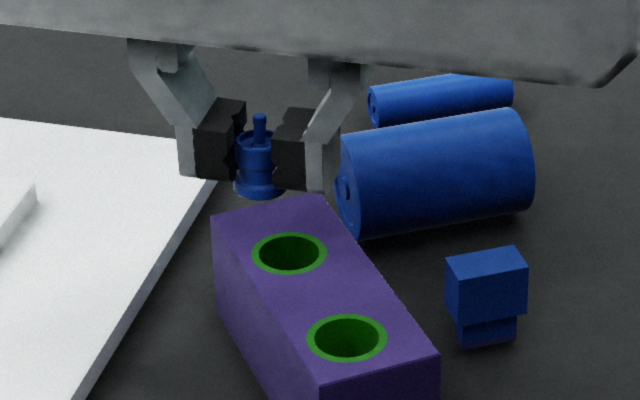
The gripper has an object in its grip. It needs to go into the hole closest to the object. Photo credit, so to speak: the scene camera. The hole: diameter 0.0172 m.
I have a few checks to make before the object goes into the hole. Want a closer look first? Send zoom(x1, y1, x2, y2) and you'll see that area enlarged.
zoom(60, 60, 360, 360)
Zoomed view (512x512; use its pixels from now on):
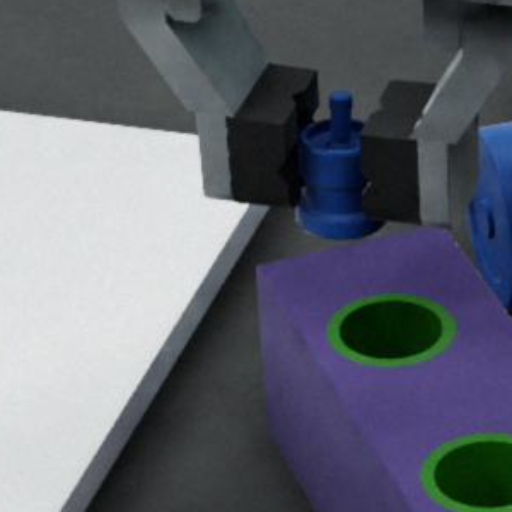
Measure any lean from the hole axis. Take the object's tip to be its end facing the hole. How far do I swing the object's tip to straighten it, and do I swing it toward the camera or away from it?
5.3°, away from the camera
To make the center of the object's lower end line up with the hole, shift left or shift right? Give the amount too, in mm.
7 mm right
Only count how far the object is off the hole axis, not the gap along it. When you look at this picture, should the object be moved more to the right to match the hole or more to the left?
right
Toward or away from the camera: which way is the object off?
Toward the camera
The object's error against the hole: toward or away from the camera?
Toward
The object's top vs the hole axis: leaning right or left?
right
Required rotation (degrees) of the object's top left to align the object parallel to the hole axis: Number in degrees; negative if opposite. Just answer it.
+1.8
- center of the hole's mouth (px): (390, 329)
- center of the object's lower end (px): (341, 220)
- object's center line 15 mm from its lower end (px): (340, 136)
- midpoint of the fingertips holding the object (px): (342, 202)
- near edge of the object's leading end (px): (342, 241)
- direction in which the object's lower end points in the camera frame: [0.00, 0.89, 0.46]
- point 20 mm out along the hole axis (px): (386, 227)
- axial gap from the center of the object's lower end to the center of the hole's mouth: 23 mm
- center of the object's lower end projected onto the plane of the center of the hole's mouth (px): (347, 338)
